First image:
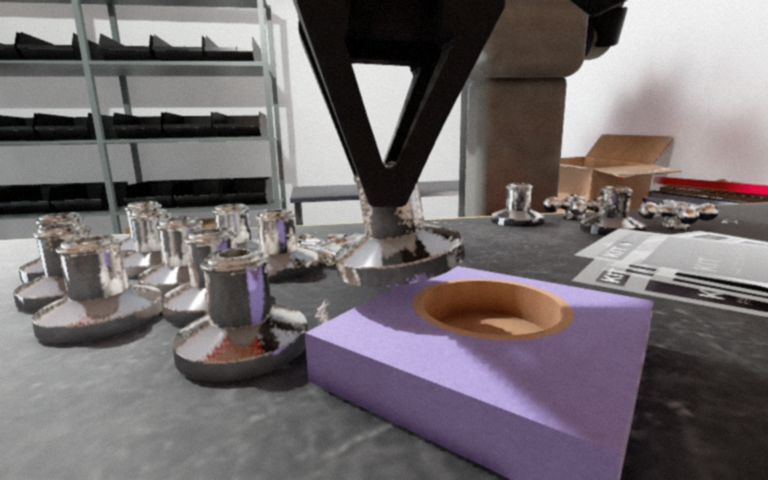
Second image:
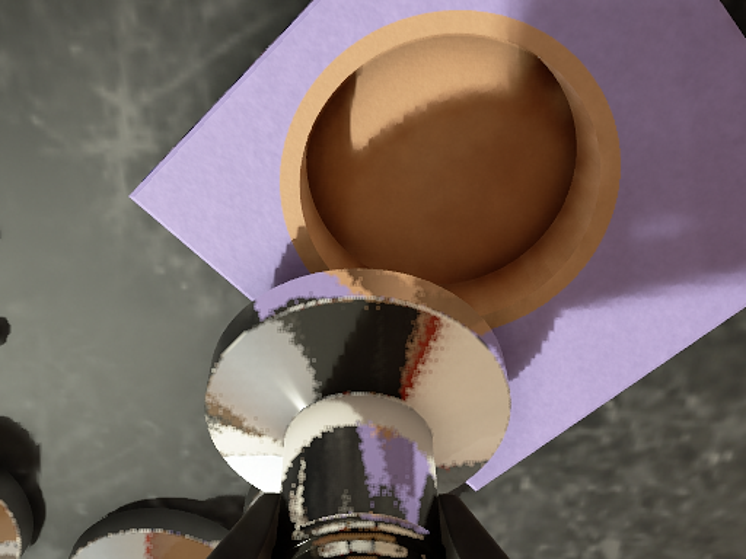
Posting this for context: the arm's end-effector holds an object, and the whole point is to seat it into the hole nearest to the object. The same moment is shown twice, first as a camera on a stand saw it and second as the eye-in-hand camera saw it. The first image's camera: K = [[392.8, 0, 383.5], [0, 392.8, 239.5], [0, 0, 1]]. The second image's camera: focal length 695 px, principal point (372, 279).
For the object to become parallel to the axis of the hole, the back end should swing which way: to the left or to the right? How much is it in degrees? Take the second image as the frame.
right, 1°

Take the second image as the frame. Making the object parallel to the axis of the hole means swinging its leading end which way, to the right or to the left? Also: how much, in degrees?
left, 1°

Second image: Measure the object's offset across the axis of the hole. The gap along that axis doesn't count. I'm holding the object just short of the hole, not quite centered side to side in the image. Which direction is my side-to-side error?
Leftward.

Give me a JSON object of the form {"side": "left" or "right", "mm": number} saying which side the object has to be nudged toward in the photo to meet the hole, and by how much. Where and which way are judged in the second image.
{"side": "right", "mm": 21.5}

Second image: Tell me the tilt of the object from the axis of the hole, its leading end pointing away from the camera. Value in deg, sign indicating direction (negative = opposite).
-9

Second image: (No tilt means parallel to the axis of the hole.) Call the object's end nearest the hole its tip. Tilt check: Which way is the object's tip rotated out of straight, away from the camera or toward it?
The tip is rotated 9° toward the camera.

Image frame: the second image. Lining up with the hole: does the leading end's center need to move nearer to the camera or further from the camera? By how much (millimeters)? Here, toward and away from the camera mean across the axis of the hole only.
nearer, 32.3 mm
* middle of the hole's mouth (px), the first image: (489, 303)
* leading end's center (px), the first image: (400, 261)
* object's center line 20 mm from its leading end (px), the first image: (393, 217)
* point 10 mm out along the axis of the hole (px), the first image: (490, 280)
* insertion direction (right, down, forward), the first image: [0.02, 0.97, 0.23]
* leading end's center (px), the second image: (358, 388)
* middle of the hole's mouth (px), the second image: (449, 190)
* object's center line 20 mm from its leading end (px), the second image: (358, 471)
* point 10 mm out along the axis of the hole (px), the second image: (455, 209)
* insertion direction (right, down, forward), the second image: [-0.01, -0.45, 0.89]
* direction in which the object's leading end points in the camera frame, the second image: [-0.02, -0.58, 0.82]
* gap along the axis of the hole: 15.9 mm
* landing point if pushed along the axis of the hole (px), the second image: (359, 344)
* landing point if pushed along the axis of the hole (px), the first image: (400, 294)

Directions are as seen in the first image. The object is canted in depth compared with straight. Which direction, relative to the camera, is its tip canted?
Away from the camera
